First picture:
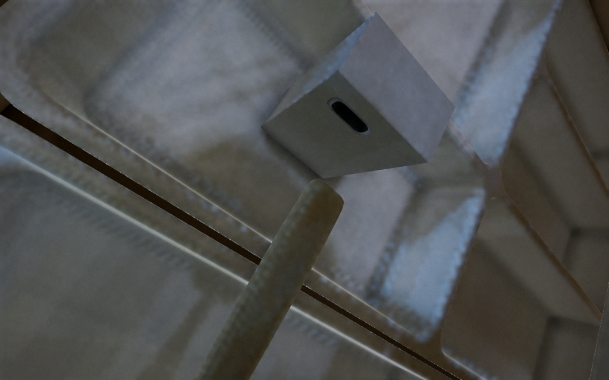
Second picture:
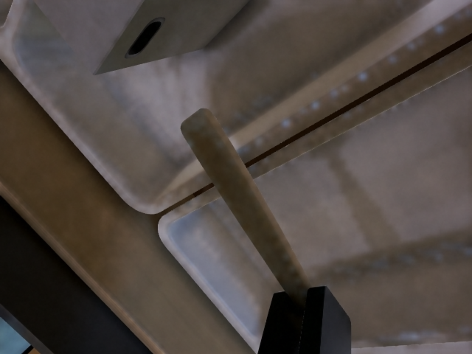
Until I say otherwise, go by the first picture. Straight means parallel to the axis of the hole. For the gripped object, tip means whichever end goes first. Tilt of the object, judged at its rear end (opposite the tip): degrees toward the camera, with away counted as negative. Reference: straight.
5°

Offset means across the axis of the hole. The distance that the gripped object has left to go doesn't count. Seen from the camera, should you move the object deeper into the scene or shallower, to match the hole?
Deeper

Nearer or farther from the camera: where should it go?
farther

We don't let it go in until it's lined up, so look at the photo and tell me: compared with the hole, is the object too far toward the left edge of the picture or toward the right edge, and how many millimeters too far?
Toward the right edge, 6.5 mm

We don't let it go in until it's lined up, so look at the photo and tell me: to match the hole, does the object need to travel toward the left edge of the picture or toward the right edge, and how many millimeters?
Toward the left edge, 6.5 mm
